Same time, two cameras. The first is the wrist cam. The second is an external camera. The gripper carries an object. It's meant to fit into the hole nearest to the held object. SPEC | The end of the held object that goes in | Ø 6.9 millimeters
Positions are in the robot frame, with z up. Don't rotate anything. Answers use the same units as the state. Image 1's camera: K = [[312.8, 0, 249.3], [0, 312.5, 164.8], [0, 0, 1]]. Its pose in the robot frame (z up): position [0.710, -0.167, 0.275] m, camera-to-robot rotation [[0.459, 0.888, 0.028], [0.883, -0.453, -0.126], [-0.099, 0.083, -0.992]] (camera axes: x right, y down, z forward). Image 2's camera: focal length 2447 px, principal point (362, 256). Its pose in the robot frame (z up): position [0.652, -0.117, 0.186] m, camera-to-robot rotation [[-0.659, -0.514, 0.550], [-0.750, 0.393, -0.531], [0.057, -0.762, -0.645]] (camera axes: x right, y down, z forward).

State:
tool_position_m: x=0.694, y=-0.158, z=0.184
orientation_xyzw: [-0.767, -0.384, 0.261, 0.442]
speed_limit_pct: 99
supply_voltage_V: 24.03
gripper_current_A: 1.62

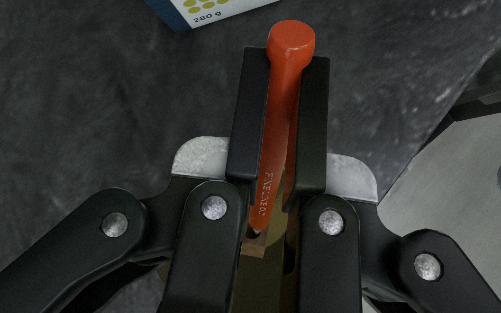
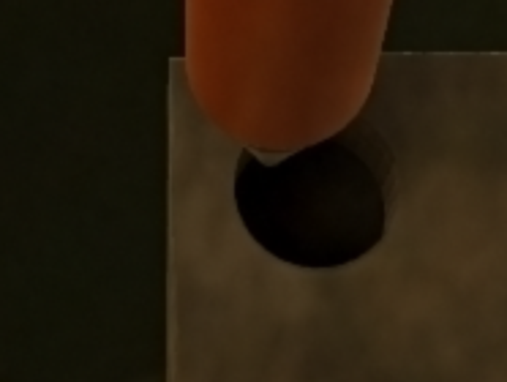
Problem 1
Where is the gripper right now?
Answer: x=0.694, y=-0.158, z=0.184
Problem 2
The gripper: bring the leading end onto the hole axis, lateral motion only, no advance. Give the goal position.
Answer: x=0.691, y=-0.160, z=0.183
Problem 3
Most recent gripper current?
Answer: 1.62 A
